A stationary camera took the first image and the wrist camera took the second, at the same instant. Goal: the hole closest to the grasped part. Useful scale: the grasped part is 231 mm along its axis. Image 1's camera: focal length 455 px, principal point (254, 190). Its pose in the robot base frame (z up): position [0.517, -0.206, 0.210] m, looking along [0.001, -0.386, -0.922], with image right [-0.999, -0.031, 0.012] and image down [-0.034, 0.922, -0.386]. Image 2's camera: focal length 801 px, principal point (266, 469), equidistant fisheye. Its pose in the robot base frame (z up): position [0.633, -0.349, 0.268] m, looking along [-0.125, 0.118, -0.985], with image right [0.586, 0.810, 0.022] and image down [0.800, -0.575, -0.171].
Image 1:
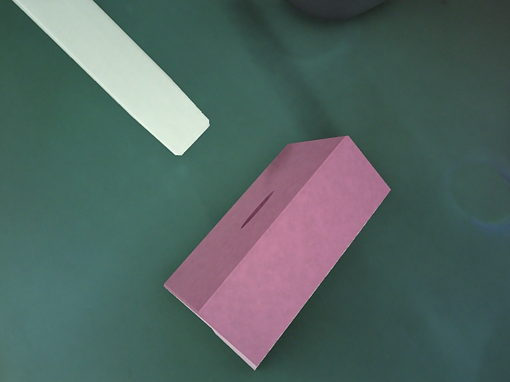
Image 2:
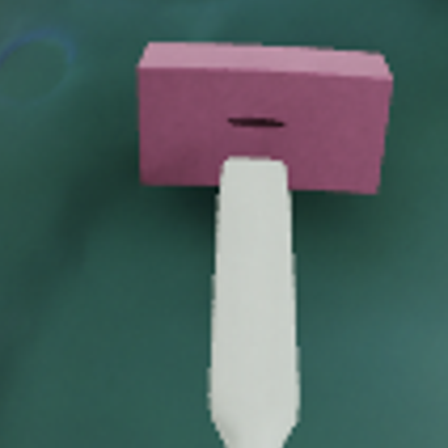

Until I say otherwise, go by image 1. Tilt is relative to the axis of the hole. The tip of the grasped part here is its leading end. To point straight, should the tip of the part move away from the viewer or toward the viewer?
away

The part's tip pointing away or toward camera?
toward

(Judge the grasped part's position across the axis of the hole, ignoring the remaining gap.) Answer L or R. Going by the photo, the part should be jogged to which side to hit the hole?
L

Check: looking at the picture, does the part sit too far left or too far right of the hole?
Too far right

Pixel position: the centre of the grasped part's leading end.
(195, 140)

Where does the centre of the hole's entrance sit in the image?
(257, 209)

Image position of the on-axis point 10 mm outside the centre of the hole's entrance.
(239, 189)

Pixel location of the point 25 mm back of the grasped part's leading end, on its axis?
(138, 84)

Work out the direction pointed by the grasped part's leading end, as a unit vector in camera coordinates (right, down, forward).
[0.69, 0.68, 0.24]

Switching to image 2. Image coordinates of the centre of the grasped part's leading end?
(254, 160)

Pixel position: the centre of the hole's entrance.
(256, 122)

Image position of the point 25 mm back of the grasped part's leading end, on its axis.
(254, 208)

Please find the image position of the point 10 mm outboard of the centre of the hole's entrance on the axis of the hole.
(255, 134)

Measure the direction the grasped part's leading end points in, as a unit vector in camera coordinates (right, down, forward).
[-0.01, -0.78, 0.62]

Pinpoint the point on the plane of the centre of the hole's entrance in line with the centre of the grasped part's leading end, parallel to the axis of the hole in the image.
(255, 118)

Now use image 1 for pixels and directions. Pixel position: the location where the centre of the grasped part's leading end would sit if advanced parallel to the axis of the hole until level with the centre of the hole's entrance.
(260, 208)
